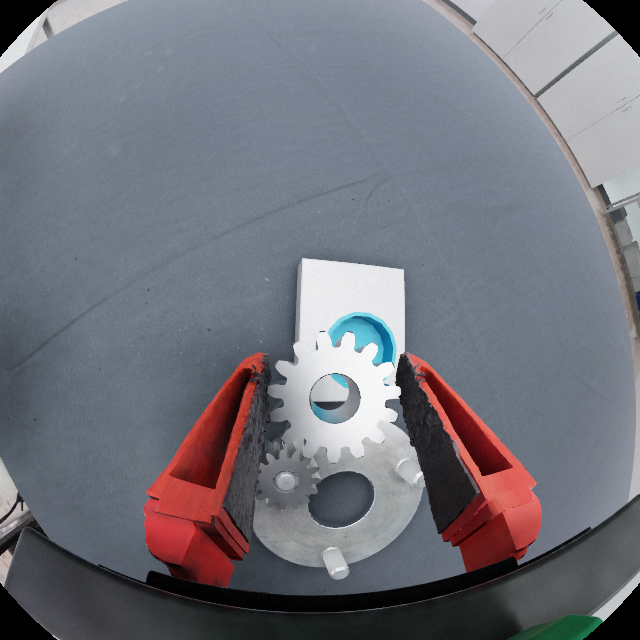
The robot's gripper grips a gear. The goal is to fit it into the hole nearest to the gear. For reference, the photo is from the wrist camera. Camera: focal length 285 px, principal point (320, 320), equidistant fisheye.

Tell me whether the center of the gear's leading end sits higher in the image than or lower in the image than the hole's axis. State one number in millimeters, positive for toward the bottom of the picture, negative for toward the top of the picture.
+21.9
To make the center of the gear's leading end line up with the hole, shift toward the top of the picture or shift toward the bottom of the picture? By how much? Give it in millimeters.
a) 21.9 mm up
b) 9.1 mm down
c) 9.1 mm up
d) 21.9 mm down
a
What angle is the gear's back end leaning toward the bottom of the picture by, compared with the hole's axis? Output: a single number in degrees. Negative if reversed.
-1
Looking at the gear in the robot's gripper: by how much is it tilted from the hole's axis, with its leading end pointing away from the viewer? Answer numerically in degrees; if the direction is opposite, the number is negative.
+11
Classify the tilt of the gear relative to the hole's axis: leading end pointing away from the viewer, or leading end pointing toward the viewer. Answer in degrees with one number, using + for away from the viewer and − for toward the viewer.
+11
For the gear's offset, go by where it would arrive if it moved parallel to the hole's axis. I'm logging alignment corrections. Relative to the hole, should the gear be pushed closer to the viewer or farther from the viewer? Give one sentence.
It should be pushed farther from the viewer.
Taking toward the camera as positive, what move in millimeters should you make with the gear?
-32.8 mm
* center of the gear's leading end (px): (329, 391)
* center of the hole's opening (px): (361, 351)
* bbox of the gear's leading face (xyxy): [275, 338, 381, 442]
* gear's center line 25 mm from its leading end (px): (335, 398)
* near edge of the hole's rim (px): (327, 344)
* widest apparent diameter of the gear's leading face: 106 px
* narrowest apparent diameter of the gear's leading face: 104 px
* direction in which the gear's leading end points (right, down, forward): [-0.04, 0.15, 0.99]
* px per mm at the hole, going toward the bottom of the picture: 1.6
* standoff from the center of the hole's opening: 61.3 mm
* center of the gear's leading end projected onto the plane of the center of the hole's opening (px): (304, 376)
